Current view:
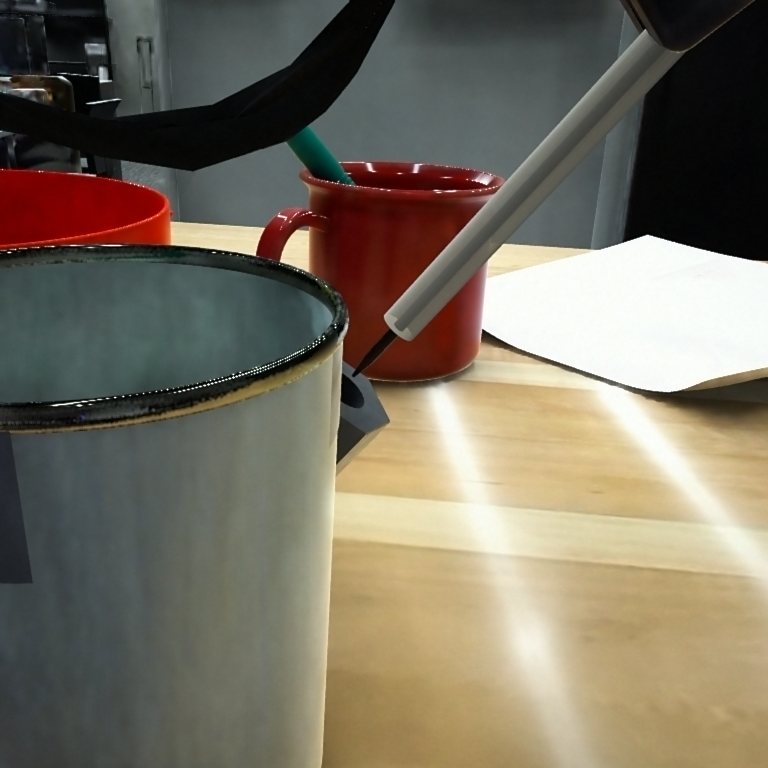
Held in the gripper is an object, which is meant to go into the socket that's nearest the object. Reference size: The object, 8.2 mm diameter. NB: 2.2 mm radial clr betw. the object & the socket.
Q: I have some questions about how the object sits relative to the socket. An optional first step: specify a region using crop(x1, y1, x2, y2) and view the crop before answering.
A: crop(260, 280, 460, 480)
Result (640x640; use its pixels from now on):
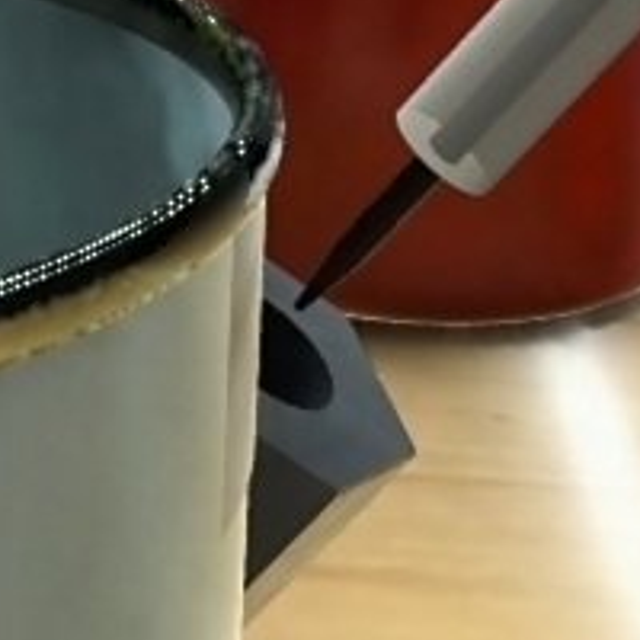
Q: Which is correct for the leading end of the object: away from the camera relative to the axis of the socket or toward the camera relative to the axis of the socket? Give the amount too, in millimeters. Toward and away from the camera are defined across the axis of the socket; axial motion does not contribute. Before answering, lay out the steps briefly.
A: Leading end at (297, 308), socket at (267, 345)
Gap along the axis ≈ 5.5 mm
Pushed straight in, it lands at (249, 359)
Its miss has a component of 22.3 px toward the camera
Scale that way ≈ 5.99 px/mm
Offset = 22.3 / 5.99 = 3.7 mm
So: 3.7 mm toward
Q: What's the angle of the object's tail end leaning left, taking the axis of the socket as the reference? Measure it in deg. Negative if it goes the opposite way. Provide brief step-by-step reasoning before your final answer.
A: Leading end at (297, 308)
20 mm back along its center line: (481, 110)
If it were straight, that would be at (480, 110)
The difference has a component of 0.6 px right
At about 14.8 px/mm, that's 0.6 / 14.8 = 0.0 mm
Its tail end leans asin(0.0 / 20) = 0° that way
So: 0
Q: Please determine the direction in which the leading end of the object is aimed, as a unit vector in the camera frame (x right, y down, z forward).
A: [-0.64, 0.66, 0.39]
